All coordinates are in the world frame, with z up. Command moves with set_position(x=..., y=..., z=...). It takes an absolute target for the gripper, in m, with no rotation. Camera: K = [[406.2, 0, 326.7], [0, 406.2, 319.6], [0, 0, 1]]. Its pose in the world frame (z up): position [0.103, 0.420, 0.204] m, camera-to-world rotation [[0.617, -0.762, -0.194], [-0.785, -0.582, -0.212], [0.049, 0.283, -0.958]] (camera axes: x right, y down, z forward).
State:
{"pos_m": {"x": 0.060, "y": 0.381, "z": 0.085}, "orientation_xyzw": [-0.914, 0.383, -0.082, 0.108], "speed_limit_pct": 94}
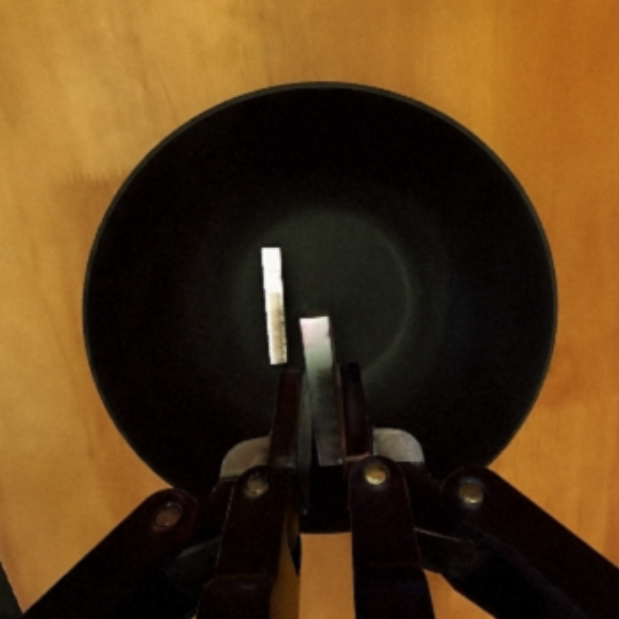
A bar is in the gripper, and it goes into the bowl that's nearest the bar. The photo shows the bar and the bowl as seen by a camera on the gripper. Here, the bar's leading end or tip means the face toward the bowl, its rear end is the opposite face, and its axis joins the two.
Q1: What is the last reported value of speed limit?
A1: 94%
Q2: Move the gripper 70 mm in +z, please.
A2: set_position(x=0.060, y=0.381, z=0.155)
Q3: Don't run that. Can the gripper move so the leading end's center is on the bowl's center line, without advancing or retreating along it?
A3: set_position(x=0.068, y=0.386, z=0.085)
